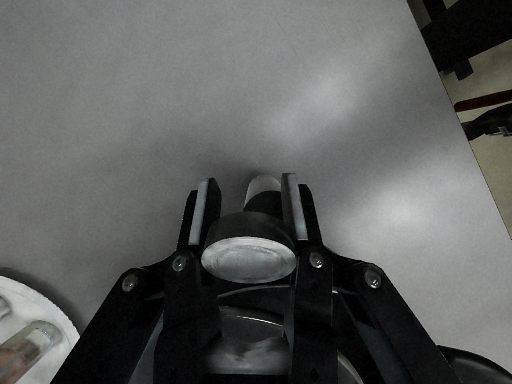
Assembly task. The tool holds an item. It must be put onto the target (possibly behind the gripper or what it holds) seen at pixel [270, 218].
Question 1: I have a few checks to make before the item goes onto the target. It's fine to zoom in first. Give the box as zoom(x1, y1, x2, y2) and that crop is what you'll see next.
zoom(140, 130, 330, 320)
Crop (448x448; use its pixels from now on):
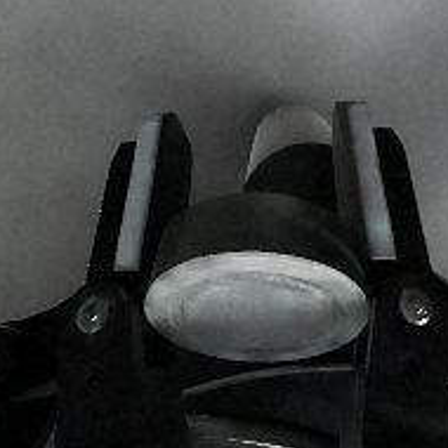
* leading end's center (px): x=259, y=258
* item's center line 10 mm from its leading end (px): x=256, y=304
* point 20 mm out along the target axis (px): x=314, y=238
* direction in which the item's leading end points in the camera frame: [0.02, -0.66, 0.75]
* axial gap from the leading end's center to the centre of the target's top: 34.7 mm
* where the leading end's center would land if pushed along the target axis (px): x=264, y=198
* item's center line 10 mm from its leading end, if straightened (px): x=256, y=286

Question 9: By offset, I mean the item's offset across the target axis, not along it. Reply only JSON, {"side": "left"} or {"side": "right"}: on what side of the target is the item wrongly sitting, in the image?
{"side": "left"}

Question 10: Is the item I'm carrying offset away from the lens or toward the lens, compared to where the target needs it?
It's offset toward the lens.

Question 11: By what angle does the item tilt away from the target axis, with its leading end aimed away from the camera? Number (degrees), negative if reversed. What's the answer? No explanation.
-28

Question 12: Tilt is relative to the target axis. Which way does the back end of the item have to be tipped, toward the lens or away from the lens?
Toward the lens
